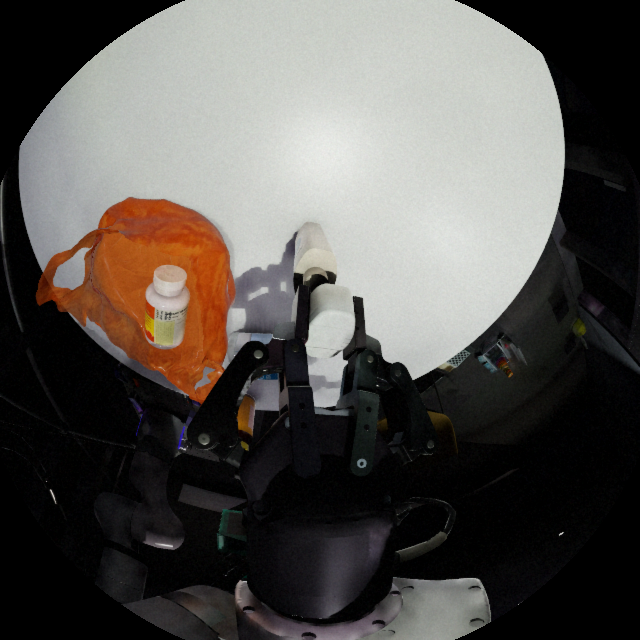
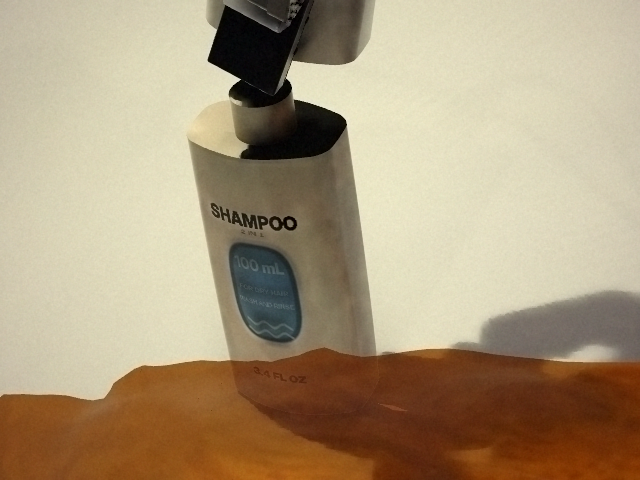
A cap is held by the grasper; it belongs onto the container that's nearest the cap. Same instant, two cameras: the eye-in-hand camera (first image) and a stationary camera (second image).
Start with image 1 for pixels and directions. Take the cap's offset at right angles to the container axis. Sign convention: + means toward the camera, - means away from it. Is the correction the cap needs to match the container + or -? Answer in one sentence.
The correction is +.

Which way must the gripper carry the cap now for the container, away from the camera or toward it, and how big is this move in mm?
Toward the camera, 10.3 mm.

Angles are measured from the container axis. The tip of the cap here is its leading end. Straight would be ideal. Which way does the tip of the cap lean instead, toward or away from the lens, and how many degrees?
Toward the lens, 12°

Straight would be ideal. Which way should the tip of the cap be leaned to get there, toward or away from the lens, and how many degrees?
Away from the lens, 12°

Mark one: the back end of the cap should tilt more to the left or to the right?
right

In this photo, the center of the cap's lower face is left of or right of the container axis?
Right
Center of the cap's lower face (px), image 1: (326, 310)
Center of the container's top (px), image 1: (316, 285)
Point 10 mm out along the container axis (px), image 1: (317, 292)
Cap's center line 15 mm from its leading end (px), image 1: (327, 328)
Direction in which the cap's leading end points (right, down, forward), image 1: [-0.02, -0.75, 0.66]
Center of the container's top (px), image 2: (259, 90)
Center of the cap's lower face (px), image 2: (288, 25)
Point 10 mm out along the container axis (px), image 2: (254, 60)
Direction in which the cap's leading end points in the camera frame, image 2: [-0.09, 0.75, 0.66]
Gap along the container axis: 17.7 mm
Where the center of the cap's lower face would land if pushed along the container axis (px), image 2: (296, 79)
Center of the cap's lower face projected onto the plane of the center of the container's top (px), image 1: (323, 297)

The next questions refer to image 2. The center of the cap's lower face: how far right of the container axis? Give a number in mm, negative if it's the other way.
+10.6

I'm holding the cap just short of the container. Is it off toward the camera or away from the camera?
It's off away from the camera.

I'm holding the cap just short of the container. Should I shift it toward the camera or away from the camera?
I should shift it toward the camera.
